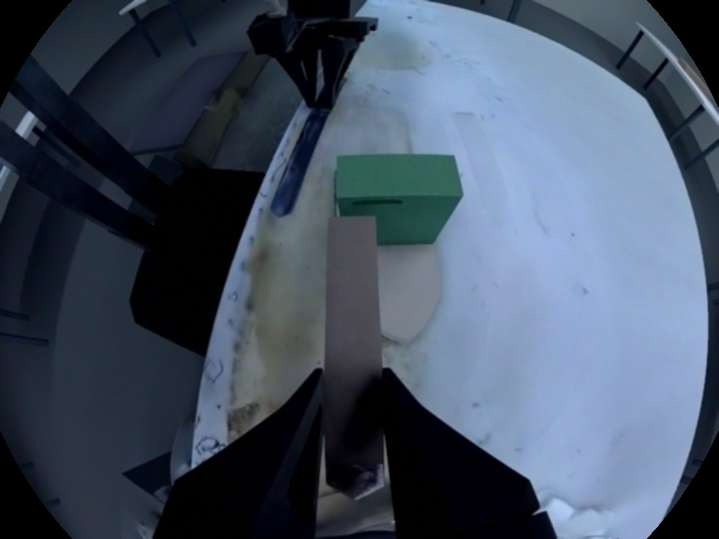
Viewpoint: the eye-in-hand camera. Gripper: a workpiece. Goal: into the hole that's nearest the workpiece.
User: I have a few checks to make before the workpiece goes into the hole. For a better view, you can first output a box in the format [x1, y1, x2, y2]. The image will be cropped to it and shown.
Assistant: [180, 150, 470, 440]
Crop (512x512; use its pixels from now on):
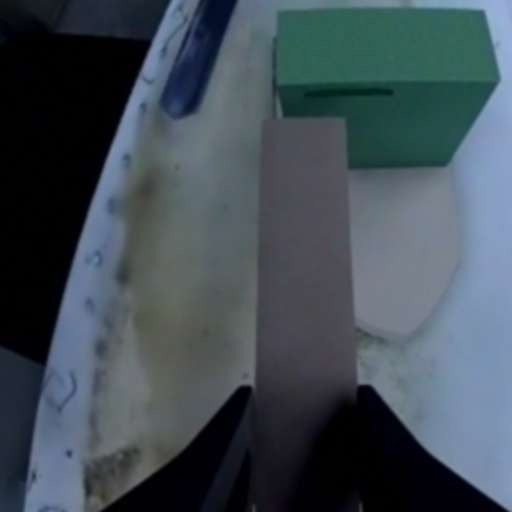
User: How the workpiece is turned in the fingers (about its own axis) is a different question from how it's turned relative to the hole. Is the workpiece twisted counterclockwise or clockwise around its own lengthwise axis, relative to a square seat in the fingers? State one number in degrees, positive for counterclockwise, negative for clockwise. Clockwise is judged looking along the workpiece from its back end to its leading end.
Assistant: +1
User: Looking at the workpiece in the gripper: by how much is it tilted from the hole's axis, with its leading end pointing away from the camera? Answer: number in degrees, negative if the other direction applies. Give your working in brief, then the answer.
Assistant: If it were straight, the workpiece would be seen about 64° from end-on
It's seen about 54° from end-on
Its back end leans 64 - 54 = 10° closer to the camera, so its leading end points farther from the camera
Answer: +10
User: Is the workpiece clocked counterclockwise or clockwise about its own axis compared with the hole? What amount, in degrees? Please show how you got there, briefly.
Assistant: Across its leading end, its midline runs from [262, 120] to [345, 118]
Matched to the hole, that would run from [262, 121] to [345, 117]
So it's rolled about 1° clockwise
Answer: 1° clockwise
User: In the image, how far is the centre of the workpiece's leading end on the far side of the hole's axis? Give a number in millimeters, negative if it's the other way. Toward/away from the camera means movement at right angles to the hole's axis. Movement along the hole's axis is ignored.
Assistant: -0.9
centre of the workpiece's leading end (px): [303, 119]
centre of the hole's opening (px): [348, 92]
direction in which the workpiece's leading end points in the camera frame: [-0.02, -0.91, 0.42]
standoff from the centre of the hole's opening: 9.1 mm
